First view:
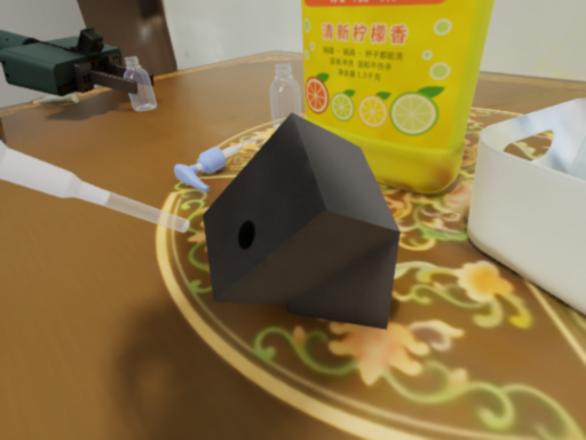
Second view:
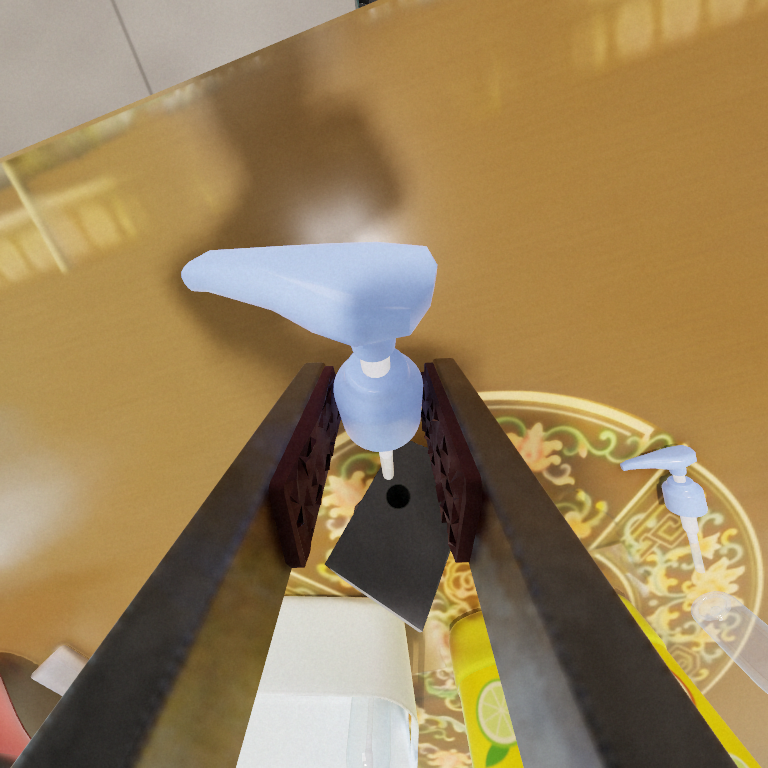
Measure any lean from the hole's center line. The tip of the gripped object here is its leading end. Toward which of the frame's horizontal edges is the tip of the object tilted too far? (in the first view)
Toward the bottom edge
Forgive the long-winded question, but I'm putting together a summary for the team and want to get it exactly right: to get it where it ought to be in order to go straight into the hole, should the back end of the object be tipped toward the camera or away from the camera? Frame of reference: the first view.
Away
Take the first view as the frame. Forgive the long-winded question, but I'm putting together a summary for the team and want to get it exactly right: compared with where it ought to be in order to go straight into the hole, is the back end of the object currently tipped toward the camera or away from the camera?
Toward
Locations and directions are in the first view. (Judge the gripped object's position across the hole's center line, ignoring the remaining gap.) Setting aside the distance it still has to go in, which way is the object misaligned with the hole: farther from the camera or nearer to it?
Nearer
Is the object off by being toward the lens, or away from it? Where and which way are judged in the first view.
Toward the lens, 3.3 mm.
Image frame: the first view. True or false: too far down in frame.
True
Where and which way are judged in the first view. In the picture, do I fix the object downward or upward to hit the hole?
Fix it upward in the picture.
